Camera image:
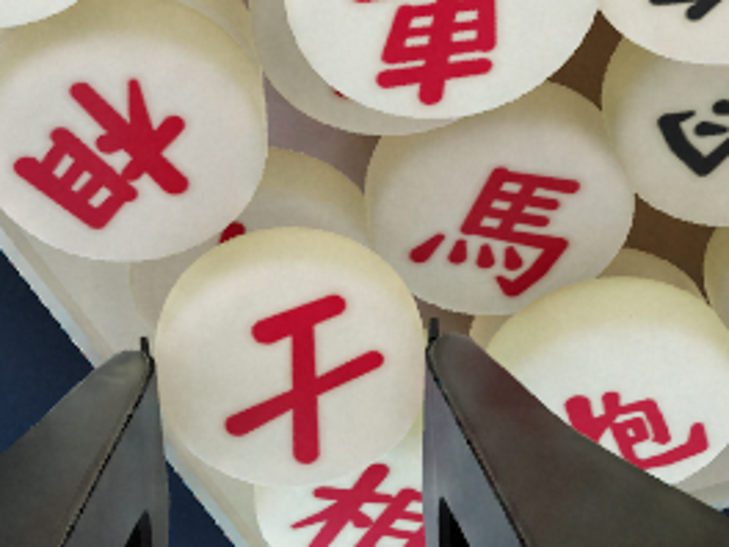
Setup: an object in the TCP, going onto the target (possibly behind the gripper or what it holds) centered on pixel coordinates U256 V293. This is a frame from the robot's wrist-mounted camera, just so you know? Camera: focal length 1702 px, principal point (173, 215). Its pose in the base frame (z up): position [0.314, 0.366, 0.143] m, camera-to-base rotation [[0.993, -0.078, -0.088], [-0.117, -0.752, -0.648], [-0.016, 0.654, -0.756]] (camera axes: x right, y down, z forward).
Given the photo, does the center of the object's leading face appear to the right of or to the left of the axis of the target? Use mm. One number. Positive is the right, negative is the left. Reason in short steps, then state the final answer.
Leading end at (288, 334), target at (256, 293)
Gap along the axis ≈ 6.4 mm
Pushed straight on, it lands at (286, 290)
Its miss has a component of 30.3 px to the right
Scale that way ≈ 9.66 px/mm
Offset = 30.3 / 9.66 = 3.1 mm
Answer: 3.1
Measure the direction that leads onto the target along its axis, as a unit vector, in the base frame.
[0.00, 0.00, -1.00]
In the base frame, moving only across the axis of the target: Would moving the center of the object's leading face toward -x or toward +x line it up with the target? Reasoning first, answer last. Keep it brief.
Move to the right ≈ -3.1 mm, along [1.00, -0.05, 0.00]
Move further from the camera ≈ 0.2 mm, along [-0.05, -1.00, 0.00]
x: -3.1 × 1.0 + 0.2 × -0.05 = -3.1 mm
Answer: -x
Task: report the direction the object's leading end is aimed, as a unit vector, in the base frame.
[-0.01, -0.21, -0.98]
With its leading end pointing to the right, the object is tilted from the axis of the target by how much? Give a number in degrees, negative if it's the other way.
0
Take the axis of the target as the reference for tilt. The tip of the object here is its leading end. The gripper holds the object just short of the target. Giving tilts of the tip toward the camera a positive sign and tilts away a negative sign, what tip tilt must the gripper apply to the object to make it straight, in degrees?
+12°
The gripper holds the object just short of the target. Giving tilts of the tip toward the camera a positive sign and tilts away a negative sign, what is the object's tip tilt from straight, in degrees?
-12°
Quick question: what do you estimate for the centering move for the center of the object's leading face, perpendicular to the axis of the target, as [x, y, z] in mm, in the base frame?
[-3.1, 0.0, 0.0]
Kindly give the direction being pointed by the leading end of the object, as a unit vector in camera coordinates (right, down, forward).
[0.03, -0.48, 0.88]
